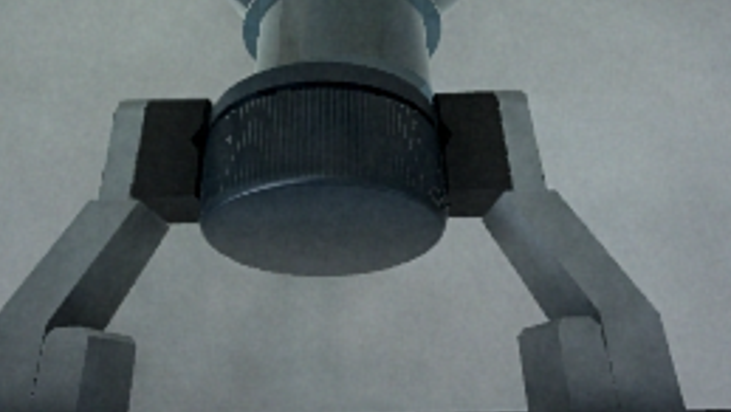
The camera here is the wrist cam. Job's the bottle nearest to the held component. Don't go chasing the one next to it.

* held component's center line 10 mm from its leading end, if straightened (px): (323, 183)
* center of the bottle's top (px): (343, 109)
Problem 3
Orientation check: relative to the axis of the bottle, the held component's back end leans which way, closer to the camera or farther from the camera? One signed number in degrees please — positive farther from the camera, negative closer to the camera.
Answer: -1
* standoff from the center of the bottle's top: 4 mm
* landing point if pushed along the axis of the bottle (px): (323, 108)
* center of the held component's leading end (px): (323, 130)
